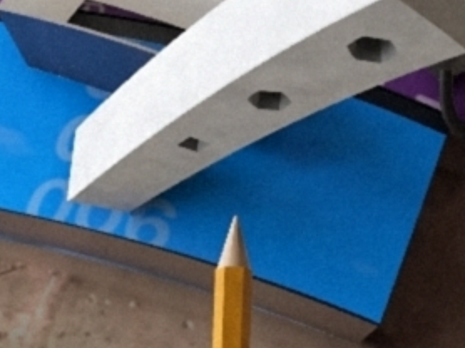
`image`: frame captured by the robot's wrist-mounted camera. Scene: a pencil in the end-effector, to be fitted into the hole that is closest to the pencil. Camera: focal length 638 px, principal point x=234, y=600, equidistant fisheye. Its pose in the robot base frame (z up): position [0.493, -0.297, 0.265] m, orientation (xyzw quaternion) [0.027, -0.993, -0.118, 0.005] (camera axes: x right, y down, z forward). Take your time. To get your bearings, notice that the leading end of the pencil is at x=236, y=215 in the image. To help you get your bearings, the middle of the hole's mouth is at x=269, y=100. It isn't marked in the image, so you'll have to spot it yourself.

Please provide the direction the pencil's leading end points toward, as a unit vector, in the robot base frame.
[0.02, -1.00, 0.09]
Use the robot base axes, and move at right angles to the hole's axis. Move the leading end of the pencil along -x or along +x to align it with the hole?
-x
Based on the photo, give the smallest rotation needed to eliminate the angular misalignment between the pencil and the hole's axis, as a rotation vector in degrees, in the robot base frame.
[5, 0, -1]
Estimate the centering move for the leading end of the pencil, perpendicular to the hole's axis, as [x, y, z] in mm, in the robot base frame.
[-5.9, 0.0, -9.5]
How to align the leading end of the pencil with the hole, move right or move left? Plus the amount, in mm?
Right, 6 mm
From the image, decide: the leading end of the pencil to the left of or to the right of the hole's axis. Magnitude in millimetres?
Left, 6 mm
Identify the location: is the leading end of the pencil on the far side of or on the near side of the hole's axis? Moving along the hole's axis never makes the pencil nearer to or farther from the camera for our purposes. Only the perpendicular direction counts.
Near side
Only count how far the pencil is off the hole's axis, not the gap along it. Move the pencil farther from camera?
Yes
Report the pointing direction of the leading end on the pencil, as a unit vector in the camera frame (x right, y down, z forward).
[0.03, -0.95, -0.32]
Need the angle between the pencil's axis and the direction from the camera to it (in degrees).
74°
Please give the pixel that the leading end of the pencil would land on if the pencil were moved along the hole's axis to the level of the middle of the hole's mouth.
x=244, y=78
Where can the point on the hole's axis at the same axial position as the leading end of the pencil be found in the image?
x=262, y=232
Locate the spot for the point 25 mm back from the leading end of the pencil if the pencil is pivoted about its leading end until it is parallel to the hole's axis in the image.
x=229, y=328
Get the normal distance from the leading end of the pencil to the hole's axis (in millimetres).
11 mm
